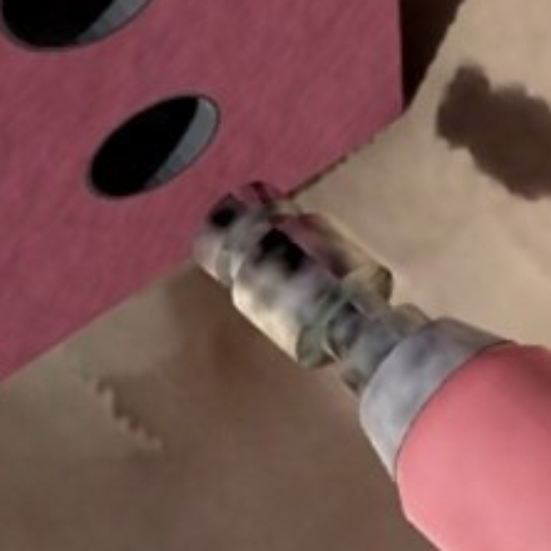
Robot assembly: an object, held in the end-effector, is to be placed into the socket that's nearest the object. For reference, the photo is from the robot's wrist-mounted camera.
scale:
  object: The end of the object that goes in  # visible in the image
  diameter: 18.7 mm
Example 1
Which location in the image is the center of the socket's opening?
[155, 147]
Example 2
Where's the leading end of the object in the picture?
[234, 221]
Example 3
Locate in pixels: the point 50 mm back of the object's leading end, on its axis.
[483, 433]
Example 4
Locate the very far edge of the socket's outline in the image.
[177, 173]
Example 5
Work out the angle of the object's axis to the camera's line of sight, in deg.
54°
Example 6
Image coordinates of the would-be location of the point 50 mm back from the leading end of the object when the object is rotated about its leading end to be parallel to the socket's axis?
[457, 484]
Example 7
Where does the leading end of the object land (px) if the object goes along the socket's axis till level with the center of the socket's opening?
[166, 140]
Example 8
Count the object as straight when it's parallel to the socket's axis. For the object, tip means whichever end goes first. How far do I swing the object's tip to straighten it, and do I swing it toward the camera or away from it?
10°, toward the camera
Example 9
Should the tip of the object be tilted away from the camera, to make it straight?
No
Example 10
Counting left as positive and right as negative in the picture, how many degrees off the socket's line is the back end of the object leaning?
-7°
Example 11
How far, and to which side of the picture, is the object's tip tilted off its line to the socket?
7° to the left
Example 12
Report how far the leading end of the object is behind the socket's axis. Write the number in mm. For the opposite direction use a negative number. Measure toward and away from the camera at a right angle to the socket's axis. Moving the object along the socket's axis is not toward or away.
0.3
